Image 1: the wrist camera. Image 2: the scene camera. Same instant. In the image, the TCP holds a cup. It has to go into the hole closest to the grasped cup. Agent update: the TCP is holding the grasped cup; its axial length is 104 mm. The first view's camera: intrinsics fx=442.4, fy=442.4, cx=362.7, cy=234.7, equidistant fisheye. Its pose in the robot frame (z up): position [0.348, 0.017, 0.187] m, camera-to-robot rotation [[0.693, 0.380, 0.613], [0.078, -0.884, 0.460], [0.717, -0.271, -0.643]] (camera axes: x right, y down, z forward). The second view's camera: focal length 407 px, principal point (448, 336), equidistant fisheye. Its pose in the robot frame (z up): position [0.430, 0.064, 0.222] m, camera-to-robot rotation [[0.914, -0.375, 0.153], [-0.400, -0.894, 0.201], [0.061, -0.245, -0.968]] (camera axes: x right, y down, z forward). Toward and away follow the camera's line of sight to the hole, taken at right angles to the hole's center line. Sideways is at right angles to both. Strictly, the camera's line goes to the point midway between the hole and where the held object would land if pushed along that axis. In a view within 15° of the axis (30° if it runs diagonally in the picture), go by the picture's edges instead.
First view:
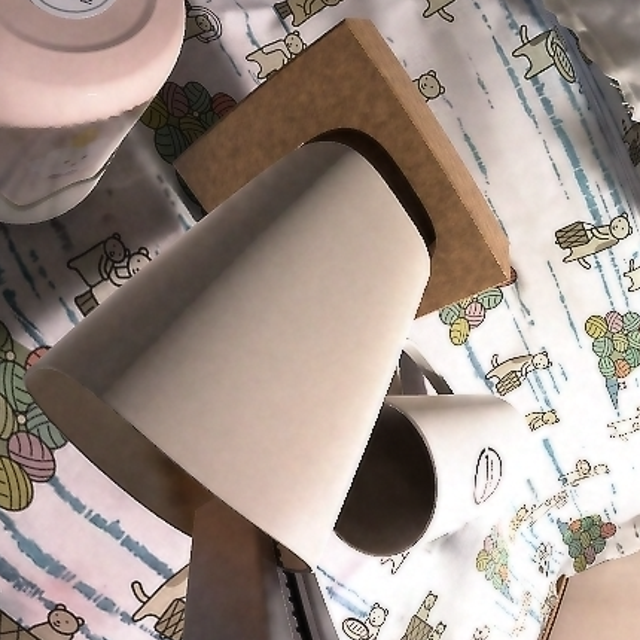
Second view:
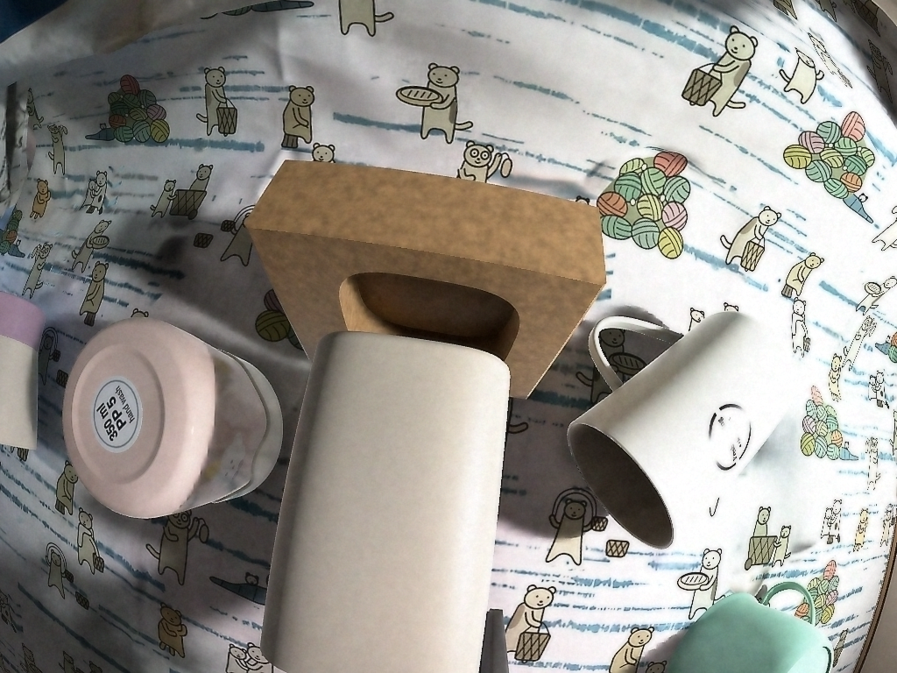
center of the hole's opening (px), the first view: (338, 223)
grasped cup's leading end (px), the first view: (329, 236)
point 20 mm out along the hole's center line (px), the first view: (321, 246)
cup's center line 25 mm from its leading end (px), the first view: (298, 277)
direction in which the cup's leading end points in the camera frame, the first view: [0.34, -0.52, 0.79]
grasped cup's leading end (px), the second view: (414, 367)
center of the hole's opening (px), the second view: (426, 331)
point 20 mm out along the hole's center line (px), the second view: (416, 377)
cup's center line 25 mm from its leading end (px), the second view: (403, 435)
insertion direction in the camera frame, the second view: [0.16, -0.86, 0.48]
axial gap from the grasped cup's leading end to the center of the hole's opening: 17.9 mm
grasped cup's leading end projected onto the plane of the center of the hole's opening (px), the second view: (423, 325)
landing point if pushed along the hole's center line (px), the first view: (344, 216)
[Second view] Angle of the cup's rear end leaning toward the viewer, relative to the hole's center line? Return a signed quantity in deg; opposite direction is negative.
-7
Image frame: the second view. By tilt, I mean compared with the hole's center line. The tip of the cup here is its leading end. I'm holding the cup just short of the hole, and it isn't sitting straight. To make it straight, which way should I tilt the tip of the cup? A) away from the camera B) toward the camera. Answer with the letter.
A
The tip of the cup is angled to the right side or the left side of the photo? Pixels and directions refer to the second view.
It is angled to the left side.
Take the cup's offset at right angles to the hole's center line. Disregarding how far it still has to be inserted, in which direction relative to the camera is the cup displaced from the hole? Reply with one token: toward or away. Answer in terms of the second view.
toward
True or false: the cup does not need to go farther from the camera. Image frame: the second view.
False
